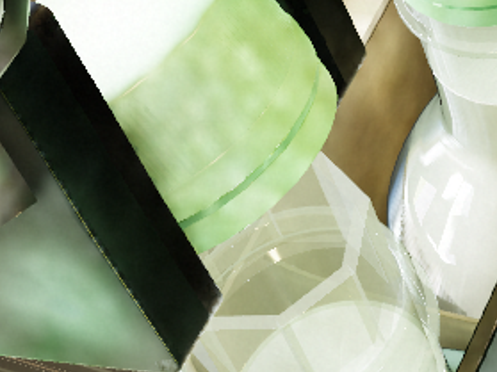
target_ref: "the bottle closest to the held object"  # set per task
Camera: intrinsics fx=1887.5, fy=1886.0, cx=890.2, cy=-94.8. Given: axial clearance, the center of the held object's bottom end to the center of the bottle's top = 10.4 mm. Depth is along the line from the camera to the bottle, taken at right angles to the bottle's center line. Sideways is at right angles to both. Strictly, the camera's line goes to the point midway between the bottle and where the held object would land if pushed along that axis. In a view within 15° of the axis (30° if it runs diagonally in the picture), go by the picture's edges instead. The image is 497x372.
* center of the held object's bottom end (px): [214, 159]
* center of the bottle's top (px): [261, 238]
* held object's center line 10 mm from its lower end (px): [149, 85]
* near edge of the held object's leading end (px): [239, 234]
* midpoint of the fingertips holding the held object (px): [187, 198]
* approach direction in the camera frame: [0.02, 0.67, 0.74]
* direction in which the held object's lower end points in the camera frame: [0.36, 0.73, 0.58]
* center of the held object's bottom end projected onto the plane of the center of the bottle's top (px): [246, 222]
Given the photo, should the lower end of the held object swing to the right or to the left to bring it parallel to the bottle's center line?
left
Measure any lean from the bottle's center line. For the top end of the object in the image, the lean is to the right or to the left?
left
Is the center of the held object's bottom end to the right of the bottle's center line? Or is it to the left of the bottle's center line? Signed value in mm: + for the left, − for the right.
1
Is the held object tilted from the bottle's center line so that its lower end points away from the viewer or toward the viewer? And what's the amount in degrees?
19 degrees toward
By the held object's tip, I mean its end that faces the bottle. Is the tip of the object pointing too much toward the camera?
Yes
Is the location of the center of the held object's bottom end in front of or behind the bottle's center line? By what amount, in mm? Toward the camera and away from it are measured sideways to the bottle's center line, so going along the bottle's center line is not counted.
2 mm behind
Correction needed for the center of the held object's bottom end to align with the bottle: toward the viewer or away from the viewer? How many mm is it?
2 mm toward
